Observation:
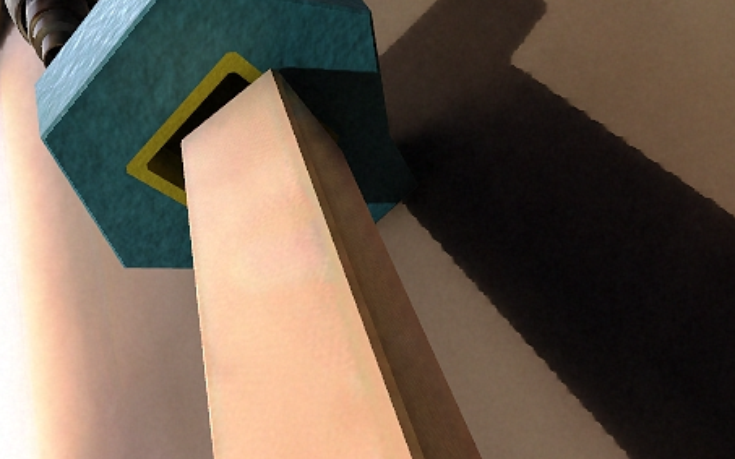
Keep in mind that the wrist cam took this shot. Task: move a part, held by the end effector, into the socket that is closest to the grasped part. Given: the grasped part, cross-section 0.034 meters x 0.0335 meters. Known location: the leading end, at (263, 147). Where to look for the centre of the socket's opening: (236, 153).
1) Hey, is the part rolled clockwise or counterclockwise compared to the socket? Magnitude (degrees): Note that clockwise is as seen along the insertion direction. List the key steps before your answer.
Across its leading end, its midline runs from (218, 181) to (310, 110)
Matched to the socket, that would run from (224, 187) to (304, 104)
So it's rolled about 9° clockwise
Answer: clockwise, 9 deg

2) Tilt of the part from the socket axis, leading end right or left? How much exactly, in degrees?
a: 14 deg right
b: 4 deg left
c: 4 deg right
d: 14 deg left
c

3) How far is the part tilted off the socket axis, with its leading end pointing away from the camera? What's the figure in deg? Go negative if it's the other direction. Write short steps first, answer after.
Leading end at (263, 147)
50 mm back along its center line: (292, 249)
If it were straight, that would be at (316, 267)
The difference has a component of 23.7 px towards the camera
At about 2.87 px/mm, that's 23.7 / 2.87 = 8.3 mm
Its rear end leans asin(8.3 / 50) = 10° that way, so its leading end points away from the camera
Answer: 10

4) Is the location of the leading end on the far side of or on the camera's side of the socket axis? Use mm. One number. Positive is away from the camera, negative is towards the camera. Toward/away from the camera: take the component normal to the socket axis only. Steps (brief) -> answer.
Leading end at (263, 147), socket at (236, 153)
Gap along the axis ≈ 3.7 mm
Pushed straight in, it lands at (259, 139)
Its miss has a component of 3.6 px towards the camera
Scale that way ≈ 2.83 px/mm
Offset = 3.6 / 2.83 = 1.3 mm
Answer: -1.3

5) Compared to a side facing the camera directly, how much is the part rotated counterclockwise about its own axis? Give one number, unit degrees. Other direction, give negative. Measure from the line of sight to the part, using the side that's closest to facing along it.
24
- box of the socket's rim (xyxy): [143, 69, 323, 223]
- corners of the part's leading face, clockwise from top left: (178, 141), (273, 64), (343, 152), (254, 218)
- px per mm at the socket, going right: 3.5
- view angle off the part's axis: 29 deg
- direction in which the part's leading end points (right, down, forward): [-0.17, -0.65, 0.74]
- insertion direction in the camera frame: [-0.29, -0.72, 0.63]
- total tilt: 10 deg
